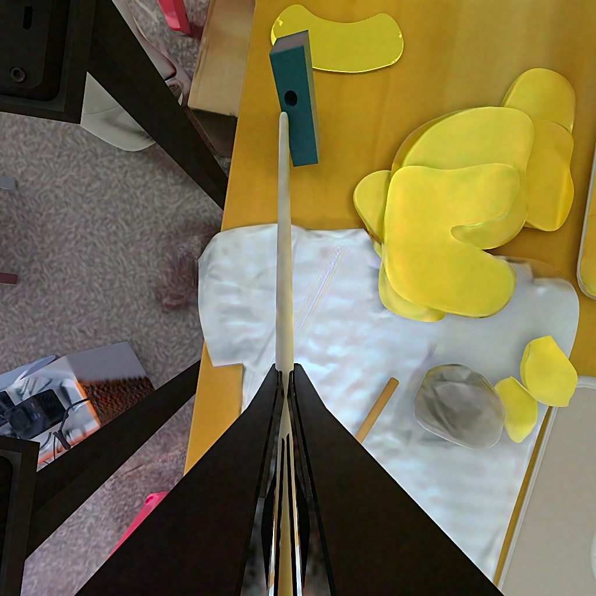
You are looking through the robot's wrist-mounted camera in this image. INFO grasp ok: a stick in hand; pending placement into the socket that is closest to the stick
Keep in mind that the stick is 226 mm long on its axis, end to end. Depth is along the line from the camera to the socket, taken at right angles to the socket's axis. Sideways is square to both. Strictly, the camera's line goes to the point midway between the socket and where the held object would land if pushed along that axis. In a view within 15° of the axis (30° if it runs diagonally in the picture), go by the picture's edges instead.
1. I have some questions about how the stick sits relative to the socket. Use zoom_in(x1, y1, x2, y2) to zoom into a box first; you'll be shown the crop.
zoom_in(240, 70, 340, 170)
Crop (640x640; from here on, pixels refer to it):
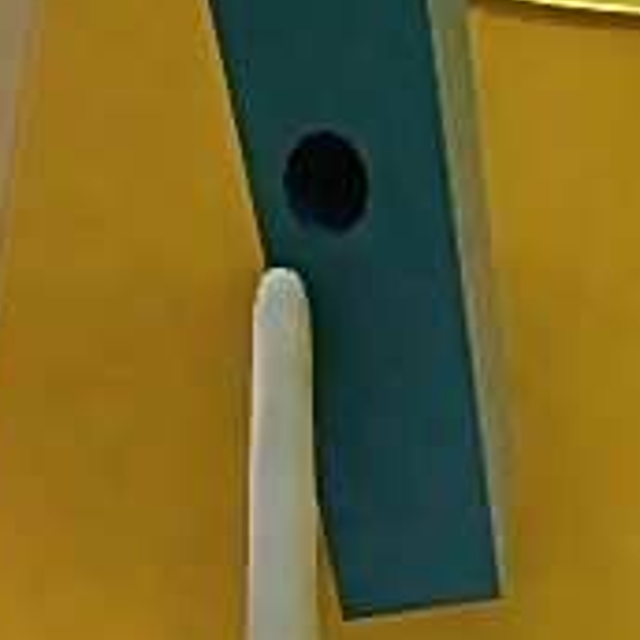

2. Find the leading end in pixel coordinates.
(281, 283)

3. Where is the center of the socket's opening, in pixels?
(326, 185)

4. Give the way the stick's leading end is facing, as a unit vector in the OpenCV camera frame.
[-0.02, -0.96, 0.27]

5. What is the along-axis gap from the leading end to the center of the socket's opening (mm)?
6.4 mm

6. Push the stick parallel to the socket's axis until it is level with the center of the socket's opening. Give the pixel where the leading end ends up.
(291, 251)

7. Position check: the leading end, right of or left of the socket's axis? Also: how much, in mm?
Left, 1.3 mm

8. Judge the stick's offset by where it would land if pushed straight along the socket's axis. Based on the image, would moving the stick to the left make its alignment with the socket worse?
Yes

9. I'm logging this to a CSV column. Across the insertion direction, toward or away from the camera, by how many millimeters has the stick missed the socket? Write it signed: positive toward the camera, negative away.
-5.8

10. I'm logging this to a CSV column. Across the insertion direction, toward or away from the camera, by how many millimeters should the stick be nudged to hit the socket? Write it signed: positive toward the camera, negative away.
5.8

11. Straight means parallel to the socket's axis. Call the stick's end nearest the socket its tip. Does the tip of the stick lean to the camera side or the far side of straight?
It leans to the camera side, by 11°.

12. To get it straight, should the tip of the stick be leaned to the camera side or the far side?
Lean it 11° to the far side.

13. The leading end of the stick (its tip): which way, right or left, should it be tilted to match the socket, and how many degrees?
Right, 11°
